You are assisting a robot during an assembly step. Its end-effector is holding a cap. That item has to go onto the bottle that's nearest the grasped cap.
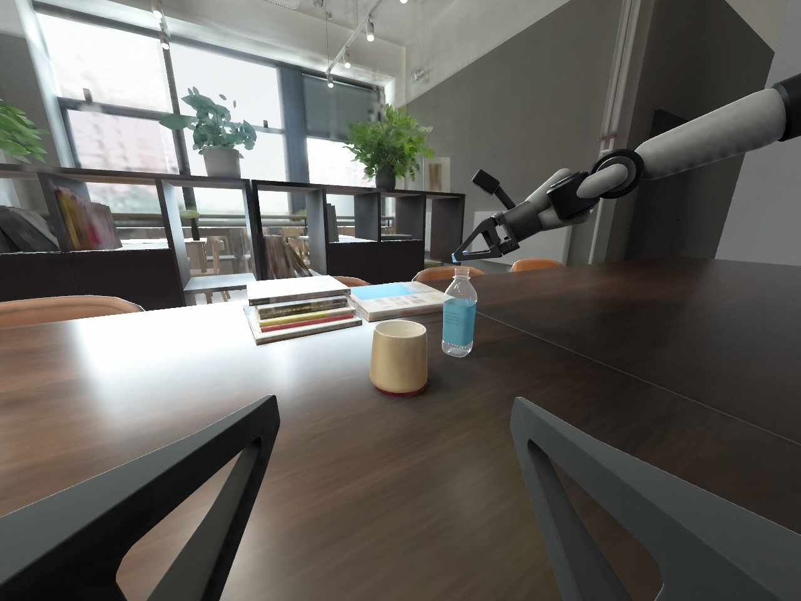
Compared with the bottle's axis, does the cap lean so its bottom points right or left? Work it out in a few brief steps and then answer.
Bottom at (461, 260)
10 mm back along its center line: (460, 255)
If it were straight, that would be at (461, 255)
The difference has a component of 1.2 px left
At about 0.56 px/mm, that's 1.2 / 0.56 = 2.1 mm
Its back end leans asin(2.1 / 10) = 12° that way, so its bottom points right
Final answer: right

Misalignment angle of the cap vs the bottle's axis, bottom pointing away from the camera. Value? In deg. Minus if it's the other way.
-1
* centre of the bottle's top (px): (462, 268)
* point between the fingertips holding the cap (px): (455, 256)
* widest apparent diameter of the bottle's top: 15 px
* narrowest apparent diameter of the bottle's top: 2 px
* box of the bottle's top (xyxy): [454, 267, 469, 269]
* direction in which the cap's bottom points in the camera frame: [0.21, 0.96, 0.20]
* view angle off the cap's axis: 84°
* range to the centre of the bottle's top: 55.3 cm
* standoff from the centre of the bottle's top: 13.8 mm
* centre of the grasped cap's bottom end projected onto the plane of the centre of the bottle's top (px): (461, 268)
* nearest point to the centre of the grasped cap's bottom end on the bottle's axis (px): (462, 261)
